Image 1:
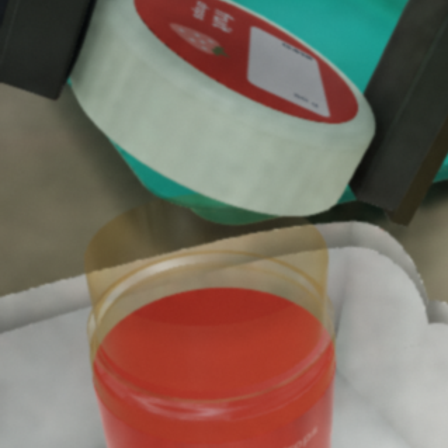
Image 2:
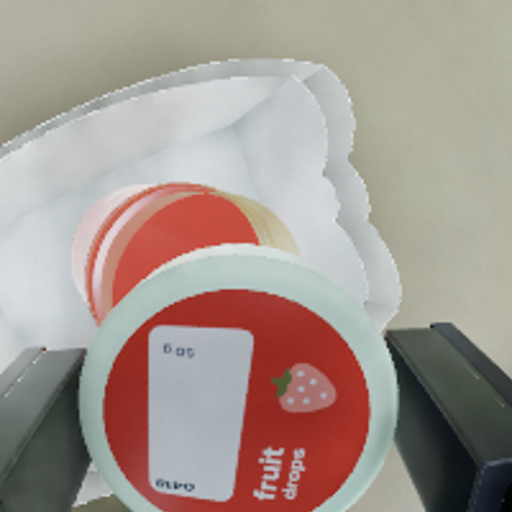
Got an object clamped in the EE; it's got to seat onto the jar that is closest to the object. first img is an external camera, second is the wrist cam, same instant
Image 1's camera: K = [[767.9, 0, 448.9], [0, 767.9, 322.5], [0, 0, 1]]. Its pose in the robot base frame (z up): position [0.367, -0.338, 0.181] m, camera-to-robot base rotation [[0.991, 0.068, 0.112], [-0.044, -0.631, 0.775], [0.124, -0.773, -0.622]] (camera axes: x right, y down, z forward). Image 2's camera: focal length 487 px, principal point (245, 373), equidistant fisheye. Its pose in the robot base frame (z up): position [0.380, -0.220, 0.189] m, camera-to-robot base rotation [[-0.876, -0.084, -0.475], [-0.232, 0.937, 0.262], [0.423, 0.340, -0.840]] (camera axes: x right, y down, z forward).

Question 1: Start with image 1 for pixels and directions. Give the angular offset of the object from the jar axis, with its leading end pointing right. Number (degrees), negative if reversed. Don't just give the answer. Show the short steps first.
Leading end at (216, 130)
10 mm back along its center line: (236, 87)
If it were straight, that would be at (213, 82)
The difference has a component of 22.4 px right
At about 5.36 px/mm, that's 22.4 / 5.36 = 4.2 mm
Its tail end leans asin(4.2 / 10) = 25° that way, so its leading end points left
=> -25
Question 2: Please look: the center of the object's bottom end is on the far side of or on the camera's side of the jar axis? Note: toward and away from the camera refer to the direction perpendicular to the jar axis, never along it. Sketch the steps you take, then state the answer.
Image 1: leading end at (216, 130), jar at (210, 251)
Image 2: leading end at (238, 385), jar at (215, 297)
Let g be the gap along the axis, d the offset away from image 1's camera, and s the offset to the right in image 1
s ≈ 3.0 mm
In image 1 it looks 24.0 mm out along the axis: 0.83 g + 0.56 d - 0.01 s = 24.0
In image 2 it looks 13.1 mm across the axis (down is positive): 0.86 d + 0.5 s = 13.1
Solving: g = 19.9 mm, d = 13.5 mm
=> far side
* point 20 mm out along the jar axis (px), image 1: (203, 162)
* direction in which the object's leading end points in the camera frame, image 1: [-0.52, 0.72, 0.46]
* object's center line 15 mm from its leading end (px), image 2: (238, 418)
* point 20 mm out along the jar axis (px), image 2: (254, 318)
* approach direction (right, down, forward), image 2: [-0.42, -0.34, 0.84]
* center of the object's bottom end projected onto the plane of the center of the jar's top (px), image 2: (203, 354)
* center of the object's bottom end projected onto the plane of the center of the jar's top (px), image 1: (222, 216)
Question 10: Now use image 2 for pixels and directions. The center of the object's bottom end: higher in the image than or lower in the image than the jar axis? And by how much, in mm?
lower, 13.3 mm
